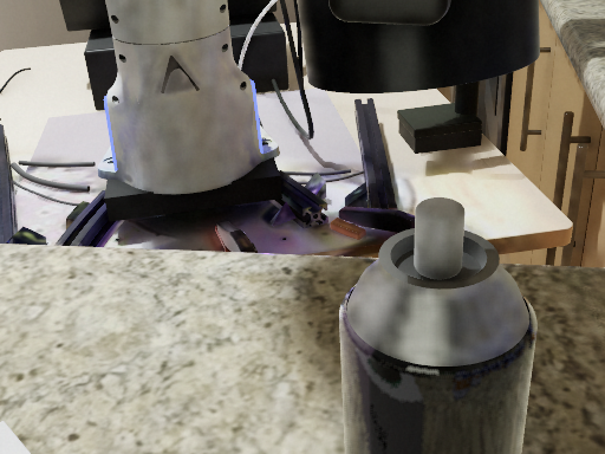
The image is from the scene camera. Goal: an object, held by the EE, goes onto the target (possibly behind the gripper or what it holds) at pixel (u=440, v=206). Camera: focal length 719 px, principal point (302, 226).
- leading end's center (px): (420, 65)
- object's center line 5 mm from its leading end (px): (418, 43)
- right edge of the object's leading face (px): (539, 53)
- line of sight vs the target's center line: 62 degrees
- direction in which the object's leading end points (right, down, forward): [0.14, 0.92, 0.38]
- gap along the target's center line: 33.6 mm
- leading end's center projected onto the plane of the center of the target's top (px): (417, 198)

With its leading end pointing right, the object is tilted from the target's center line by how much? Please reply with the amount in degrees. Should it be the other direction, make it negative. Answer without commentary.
6

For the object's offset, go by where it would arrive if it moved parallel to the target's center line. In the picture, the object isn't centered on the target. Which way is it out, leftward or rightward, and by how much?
Leftward, 5.5 mm

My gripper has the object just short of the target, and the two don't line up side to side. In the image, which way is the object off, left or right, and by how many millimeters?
Left, 5.5 mm

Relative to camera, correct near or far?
Near

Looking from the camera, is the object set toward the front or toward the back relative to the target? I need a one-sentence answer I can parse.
It is set toward the back.

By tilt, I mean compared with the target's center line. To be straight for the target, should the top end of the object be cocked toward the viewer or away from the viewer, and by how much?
Toward the viewer, 6°

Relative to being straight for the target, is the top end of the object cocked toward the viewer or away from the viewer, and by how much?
Away from the viewer, 6°
